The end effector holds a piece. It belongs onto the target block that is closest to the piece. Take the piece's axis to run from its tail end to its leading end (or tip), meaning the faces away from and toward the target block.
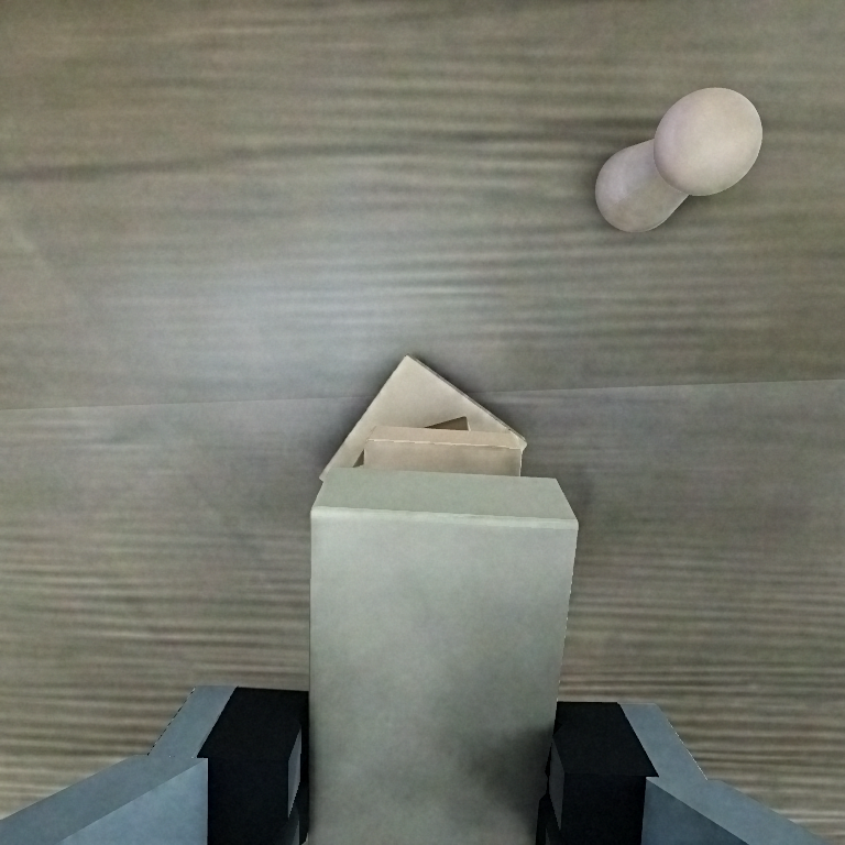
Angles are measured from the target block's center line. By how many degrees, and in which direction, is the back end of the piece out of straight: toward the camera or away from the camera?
6°, away from the camera
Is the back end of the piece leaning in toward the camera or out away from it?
away
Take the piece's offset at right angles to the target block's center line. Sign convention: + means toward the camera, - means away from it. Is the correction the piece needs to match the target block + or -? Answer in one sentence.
The correction is -.
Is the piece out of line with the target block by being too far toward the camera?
Yes
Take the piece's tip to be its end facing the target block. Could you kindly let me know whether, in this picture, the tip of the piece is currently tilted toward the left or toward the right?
The tip is tilted toward the left.
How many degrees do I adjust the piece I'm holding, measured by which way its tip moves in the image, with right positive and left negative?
2°
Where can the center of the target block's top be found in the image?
[433, 604]
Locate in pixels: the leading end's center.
[429, 677]
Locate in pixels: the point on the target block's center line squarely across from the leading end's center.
[428, 703]
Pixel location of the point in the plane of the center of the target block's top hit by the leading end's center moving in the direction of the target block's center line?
[434, 584]
